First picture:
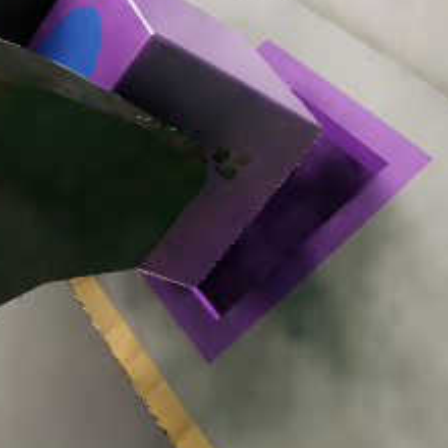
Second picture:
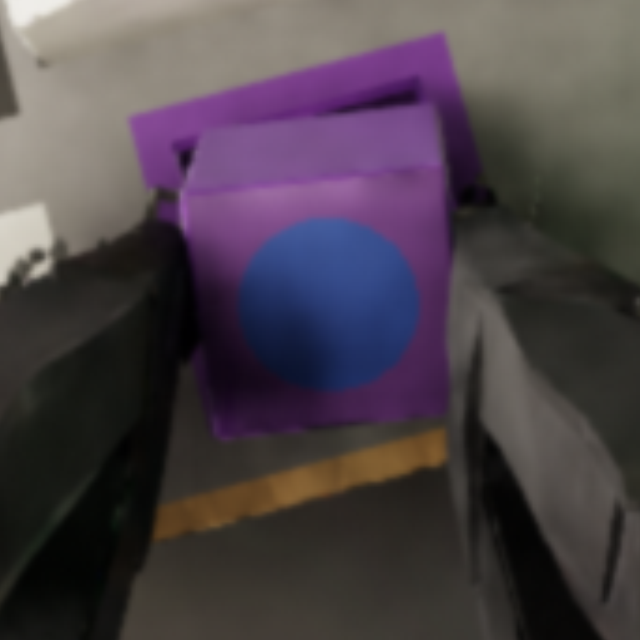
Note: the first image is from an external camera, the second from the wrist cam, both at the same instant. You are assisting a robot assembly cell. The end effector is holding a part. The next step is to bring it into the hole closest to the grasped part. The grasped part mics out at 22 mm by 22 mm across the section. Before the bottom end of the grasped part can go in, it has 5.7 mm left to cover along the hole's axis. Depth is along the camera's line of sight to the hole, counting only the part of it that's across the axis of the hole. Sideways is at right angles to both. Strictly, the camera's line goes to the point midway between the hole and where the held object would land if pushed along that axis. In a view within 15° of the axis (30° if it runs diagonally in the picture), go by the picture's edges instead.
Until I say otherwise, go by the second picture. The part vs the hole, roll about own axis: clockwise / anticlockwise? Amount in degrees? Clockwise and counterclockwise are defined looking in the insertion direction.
clockwise, 7°
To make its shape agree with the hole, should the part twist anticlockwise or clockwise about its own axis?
anticlockwise
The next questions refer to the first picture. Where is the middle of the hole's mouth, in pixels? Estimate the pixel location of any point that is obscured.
(241, 180)
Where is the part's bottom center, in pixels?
(221, 155)
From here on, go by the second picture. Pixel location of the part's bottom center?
(332, 228)
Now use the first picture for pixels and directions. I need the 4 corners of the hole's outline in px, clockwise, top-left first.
(116, 193), (263, 65), (389, 167), (214, 321)
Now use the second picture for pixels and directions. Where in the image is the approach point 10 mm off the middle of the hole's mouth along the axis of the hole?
(329, 224)
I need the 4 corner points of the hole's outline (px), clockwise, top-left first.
(170, 140), (423, 77), (488, 327), (232, 392)
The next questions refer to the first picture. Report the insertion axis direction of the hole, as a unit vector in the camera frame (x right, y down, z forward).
[0.42, 0.51, 0.75]
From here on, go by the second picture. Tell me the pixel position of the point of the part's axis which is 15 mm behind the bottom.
(329, 278)
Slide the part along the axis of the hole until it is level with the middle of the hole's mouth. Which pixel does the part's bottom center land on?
(332, 233)
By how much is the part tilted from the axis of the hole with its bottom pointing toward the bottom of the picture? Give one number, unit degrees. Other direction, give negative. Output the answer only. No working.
-22
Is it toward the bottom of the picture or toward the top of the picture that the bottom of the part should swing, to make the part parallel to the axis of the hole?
down
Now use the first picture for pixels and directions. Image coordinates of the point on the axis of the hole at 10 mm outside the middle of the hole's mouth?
(202, 130)
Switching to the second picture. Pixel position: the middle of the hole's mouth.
(328, 233)
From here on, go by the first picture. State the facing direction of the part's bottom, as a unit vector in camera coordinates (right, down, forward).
[0.71, 0.30, 0.63]
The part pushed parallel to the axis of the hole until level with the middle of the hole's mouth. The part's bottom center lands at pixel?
(242, 183)
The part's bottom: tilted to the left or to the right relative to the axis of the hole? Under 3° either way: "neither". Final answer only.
right
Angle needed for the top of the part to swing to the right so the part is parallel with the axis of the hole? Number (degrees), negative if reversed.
+21
